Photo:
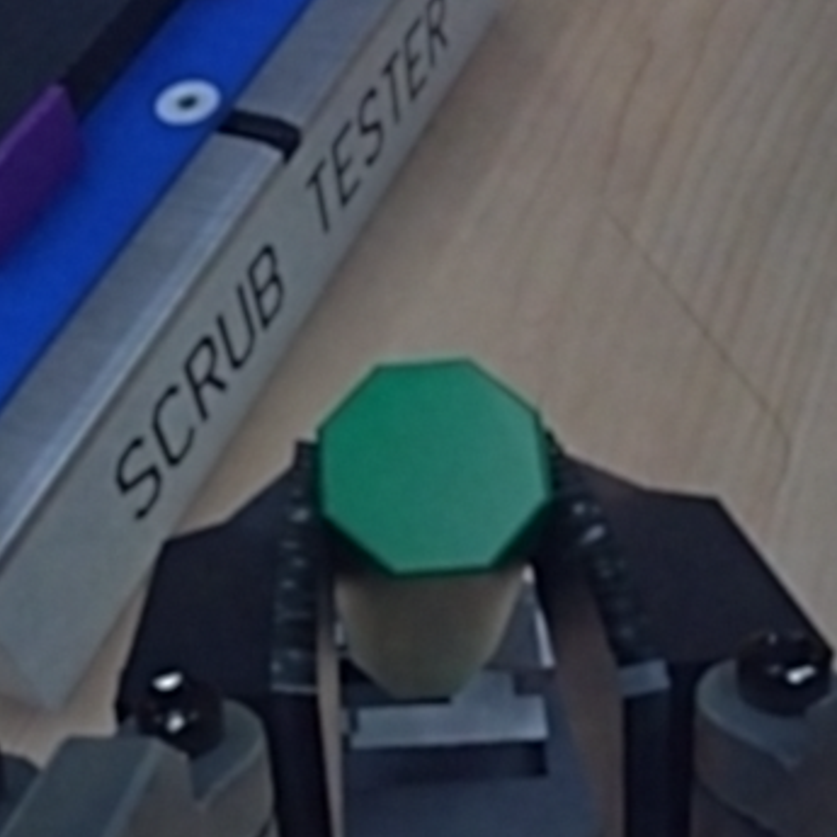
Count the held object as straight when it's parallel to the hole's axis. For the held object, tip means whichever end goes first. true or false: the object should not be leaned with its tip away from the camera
true

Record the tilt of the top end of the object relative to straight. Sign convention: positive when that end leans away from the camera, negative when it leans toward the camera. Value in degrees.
-17°

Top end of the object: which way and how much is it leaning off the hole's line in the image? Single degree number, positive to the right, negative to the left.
2°

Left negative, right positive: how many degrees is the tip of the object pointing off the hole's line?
-2°

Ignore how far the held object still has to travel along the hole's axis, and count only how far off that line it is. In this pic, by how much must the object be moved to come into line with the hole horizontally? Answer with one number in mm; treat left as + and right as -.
+0.7 mm

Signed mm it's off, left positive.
-0.7 mm

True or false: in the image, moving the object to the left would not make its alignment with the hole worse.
True
